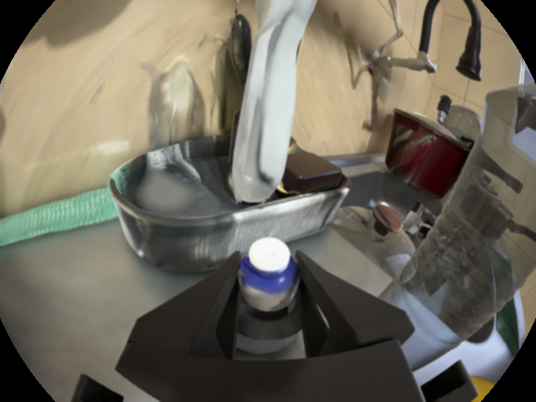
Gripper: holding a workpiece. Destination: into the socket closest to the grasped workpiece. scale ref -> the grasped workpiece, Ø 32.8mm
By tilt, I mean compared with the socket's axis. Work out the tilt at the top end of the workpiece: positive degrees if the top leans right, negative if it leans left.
-6°
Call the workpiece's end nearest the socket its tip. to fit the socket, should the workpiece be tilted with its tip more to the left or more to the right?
left
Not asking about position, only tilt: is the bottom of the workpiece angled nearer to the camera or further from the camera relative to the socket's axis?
further
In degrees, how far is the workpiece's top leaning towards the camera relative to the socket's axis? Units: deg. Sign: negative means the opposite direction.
+9
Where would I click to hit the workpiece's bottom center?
[268, 285]
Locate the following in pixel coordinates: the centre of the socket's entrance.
[266, 293]
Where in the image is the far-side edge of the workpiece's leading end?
[275, 262]
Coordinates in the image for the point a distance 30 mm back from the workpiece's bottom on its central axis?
[270, 257]
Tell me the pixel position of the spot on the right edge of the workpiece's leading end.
[296, 291]
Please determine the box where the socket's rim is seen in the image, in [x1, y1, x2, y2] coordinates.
[235, 269, 295, 320]
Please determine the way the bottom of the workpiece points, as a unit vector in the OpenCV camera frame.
[-0.02, 0.76, 0.65]
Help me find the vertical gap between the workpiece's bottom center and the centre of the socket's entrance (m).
0.0094 m
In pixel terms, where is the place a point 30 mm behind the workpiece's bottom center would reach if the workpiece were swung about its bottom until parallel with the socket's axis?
[279, 251]
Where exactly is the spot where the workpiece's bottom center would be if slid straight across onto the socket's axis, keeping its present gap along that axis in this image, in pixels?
[268, 285]
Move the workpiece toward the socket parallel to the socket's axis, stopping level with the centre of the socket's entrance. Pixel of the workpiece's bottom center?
[266, 293]
